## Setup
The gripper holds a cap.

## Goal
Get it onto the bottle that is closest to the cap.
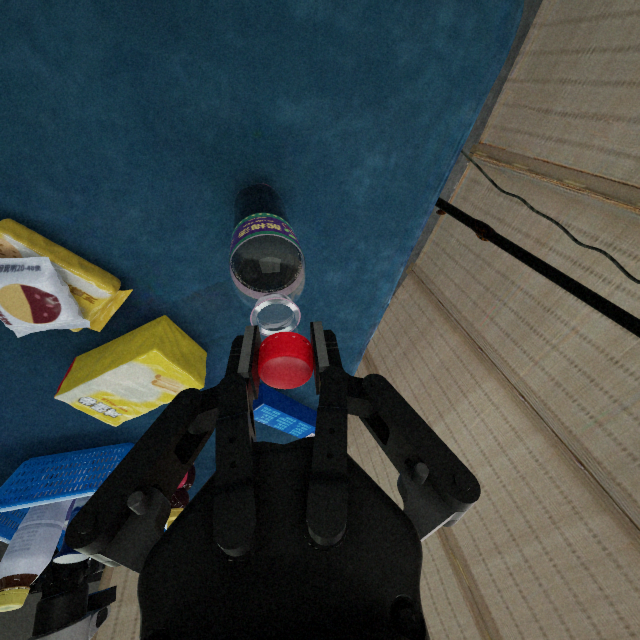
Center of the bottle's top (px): (278, 335)
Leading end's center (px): (286, 351)
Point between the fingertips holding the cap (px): (285, 342)
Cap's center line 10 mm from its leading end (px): (285, 363)
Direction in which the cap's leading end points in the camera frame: [-0.08, -0.63, 0.77]
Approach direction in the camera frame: [-0.21, -0.63, 0.74]
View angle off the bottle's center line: 42.9 deg
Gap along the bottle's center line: 14 mm
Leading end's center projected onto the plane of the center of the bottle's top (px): (283, 334)
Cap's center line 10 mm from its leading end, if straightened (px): (288, 363)
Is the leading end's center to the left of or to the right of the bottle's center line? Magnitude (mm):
3 mm right
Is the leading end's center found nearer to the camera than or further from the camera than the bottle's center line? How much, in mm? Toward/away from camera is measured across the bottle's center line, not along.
0 mm
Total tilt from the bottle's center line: 7.8 deg
